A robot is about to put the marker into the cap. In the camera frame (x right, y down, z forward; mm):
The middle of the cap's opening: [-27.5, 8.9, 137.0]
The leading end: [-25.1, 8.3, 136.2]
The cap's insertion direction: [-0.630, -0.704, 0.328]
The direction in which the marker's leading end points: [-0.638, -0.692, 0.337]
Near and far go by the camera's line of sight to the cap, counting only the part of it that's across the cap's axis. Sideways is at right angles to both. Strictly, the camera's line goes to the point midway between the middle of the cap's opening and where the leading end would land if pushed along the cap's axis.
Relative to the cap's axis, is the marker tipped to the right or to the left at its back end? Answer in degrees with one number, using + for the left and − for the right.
-1

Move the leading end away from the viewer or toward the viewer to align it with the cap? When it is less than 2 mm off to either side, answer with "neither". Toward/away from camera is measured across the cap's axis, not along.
neither

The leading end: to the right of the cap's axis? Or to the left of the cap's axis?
right

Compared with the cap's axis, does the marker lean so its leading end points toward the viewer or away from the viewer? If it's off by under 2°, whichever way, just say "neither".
neither
